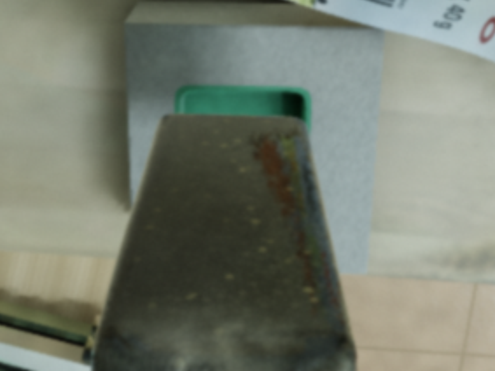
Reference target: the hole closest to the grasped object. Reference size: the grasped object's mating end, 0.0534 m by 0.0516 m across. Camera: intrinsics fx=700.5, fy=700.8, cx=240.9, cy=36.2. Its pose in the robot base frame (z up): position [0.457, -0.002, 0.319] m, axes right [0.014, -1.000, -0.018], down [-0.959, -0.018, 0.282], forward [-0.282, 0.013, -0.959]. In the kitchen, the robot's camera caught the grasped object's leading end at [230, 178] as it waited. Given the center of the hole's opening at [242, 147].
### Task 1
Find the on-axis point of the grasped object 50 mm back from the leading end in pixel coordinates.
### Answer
[228, 260]

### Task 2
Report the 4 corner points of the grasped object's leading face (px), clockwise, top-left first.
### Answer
[158, 111], [307, 115], [299, 241], [158, 237]

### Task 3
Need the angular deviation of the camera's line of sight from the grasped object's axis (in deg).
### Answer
28 degrees

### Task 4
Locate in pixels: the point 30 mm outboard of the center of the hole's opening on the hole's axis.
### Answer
[240, 179]

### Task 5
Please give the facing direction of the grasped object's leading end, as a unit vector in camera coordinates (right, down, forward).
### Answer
[0.00, -0.28, 0.96]

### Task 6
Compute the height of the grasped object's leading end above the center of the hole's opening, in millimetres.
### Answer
52.0 mm

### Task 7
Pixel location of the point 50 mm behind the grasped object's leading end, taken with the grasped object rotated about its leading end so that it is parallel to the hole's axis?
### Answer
[225, 260]

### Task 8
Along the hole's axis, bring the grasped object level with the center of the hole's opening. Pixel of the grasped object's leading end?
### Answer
[234, 120]

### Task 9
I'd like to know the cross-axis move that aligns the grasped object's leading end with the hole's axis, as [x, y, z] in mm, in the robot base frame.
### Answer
[-12.2, -3.3, 0.0]

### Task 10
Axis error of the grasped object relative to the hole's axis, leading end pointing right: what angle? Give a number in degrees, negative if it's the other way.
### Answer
-1

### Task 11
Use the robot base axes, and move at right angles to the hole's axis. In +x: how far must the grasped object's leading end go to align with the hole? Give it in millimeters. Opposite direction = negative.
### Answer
-12.2

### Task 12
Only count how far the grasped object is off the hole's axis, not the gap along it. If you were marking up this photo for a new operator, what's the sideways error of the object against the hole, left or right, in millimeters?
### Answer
Left, 3.7 mm

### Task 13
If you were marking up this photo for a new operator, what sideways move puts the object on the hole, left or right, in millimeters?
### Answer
Right, 3.7 mm

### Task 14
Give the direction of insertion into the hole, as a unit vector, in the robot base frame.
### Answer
[0.00, 0.00, -1.00]

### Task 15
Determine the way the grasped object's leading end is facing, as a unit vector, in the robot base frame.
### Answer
[0.00, 0.02, -1.00]

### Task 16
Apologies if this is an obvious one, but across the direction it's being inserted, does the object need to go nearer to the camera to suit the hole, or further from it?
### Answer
further

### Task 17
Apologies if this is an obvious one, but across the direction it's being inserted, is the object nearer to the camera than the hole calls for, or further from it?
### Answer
nearer
